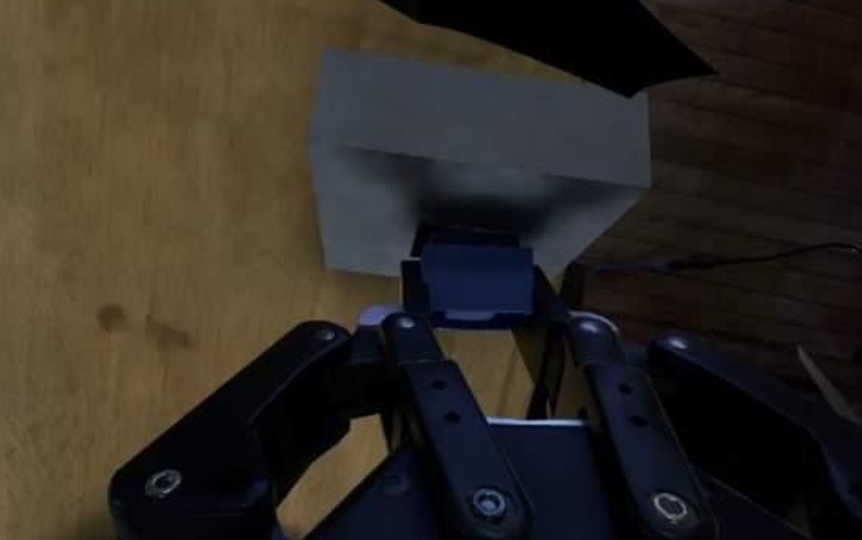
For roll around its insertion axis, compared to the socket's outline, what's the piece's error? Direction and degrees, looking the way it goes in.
Counterclockwise 3°

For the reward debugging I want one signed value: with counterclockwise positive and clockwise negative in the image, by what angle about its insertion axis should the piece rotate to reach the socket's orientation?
-3°

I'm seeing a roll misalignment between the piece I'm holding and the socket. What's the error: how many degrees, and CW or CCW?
3° CCW

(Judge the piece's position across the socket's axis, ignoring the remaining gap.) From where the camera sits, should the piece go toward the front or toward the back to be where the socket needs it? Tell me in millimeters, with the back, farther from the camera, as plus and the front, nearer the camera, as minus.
+15.0 mm

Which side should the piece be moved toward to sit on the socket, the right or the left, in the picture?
left

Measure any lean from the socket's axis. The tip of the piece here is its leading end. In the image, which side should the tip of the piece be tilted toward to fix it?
Right

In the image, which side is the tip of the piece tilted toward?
Left

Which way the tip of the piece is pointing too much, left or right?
It points too much to the left.

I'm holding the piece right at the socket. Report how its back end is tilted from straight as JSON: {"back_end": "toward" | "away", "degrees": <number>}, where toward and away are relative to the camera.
{"back_end": "away", "degrees": 4}
